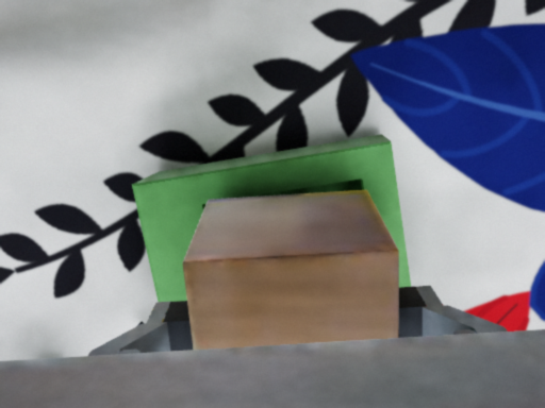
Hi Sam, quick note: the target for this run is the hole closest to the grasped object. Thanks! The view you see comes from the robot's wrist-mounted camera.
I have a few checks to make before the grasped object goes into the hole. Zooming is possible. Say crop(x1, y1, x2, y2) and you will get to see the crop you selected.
crop(140, 108, 440, 408)
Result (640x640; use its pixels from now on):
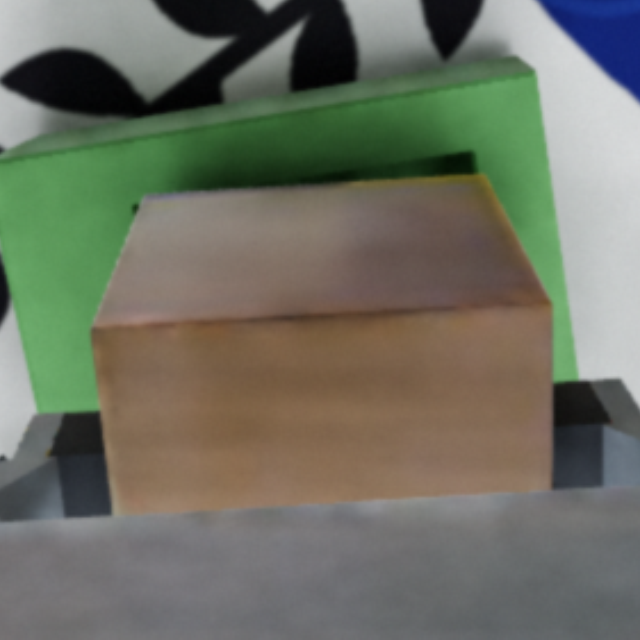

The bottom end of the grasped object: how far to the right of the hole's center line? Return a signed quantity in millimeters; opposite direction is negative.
-1.1

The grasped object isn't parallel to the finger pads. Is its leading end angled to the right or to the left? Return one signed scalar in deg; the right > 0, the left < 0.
0

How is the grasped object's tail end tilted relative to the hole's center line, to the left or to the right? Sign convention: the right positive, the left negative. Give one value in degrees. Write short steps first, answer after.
Leading end at x=323, y=339
50 mm back along its center line: x=330, y=488
If it were straight, that would be at x=301, y=448
The difference has a component of 36.2 px to the right
At about 7.21 px/mm, that's 36.2 / 7.21 = 5.0 mm
Its tail end leans asin(5.0 / 50) = 6° that way, so its leading end points to the left
Final answer: 6

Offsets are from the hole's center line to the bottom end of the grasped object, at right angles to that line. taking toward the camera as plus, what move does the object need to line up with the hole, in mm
-2.6 mm

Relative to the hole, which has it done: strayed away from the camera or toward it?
toward

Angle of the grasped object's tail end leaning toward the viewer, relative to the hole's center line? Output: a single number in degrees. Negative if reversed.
-6

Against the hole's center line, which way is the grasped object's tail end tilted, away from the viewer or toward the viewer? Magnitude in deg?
away, 6 deg

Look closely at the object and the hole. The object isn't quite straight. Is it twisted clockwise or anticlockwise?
clockwise

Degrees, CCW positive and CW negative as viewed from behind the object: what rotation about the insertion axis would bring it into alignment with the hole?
7°

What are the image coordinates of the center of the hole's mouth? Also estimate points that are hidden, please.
x=329, y=343

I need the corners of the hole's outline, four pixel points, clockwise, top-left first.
x=131, y=204, x=474, y=150, x=524, y=480, x=195, y=521

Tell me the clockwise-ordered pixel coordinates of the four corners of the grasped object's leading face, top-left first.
x=143, y=193, x=485, y=172, x=490, y=475, x=175, y=492

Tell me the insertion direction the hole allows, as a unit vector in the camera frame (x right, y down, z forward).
[0.09, -0.19, 0.98]

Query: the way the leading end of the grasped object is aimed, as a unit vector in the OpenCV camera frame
[0.01, -0.31, 0.95]

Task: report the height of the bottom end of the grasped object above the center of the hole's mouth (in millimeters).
6.5 mm

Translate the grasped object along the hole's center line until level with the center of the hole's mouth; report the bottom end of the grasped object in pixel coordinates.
x=325, y=329

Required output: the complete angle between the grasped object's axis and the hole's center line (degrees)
8 deg
